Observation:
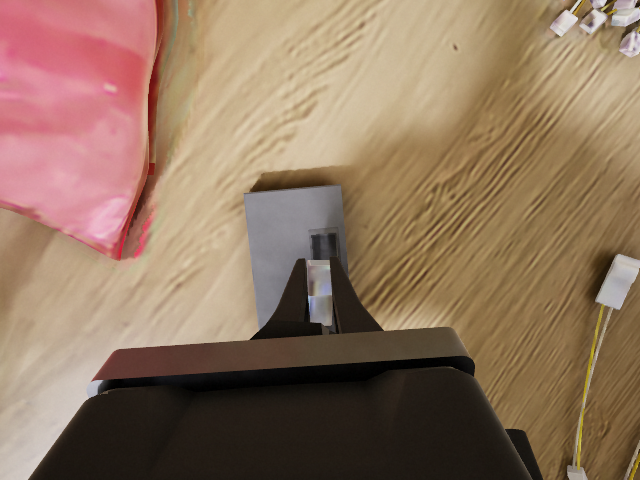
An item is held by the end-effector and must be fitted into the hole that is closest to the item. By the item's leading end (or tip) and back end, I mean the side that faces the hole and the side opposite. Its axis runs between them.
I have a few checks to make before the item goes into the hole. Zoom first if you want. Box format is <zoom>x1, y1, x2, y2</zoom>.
<zoom>250, 200, 430, 380</zoom>
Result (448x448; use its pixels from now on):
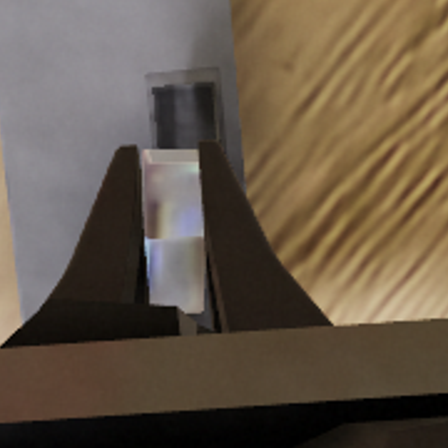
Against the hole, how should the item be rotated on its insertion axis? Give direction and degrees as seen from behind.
Anticlockwise 6°
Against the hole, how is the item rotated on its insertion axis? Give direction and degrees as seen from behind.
Clockwise 6°
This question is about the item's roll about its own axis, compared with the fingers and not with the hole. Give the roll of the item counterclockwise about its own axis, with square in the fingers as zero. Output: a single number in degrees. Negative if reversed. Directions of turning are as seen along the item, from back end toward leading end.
-6
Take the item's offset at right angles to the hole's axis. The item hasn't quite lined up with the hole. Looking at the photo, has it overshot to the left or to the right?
It has overshot to the left.
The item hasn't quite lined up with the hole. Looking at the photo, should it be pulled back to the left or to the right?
It should be pulled back to the right.
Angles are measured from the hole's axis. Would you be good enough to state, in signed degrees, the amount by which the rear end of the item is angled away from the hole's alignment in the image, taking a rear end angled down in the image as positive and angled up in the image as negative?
+10°
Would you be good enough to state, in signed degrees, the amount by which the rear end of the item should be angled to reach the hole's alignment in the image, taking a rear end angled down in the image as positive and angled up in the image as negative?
-10°
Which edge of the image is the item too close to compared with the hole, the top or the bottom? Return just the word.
bottom
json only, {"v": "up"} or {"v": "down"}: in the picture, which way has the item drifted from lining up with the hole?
{"v": "down"}
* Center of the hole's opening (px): (190, 158)
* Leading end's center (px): (170, 223)
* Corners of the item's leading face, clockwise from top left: (142, 148), (204, 148), (197, 294), (138, 295)
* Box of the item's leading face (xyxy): [138, 148, 204, 295]
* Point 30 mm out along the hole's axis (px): (207, 191)
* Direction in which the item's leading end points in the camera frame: [-0.12, -0.27, 0.96]
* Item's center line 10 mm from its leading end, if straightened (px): (174, 238)
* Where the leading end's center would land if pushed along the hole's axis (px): (164, 202)
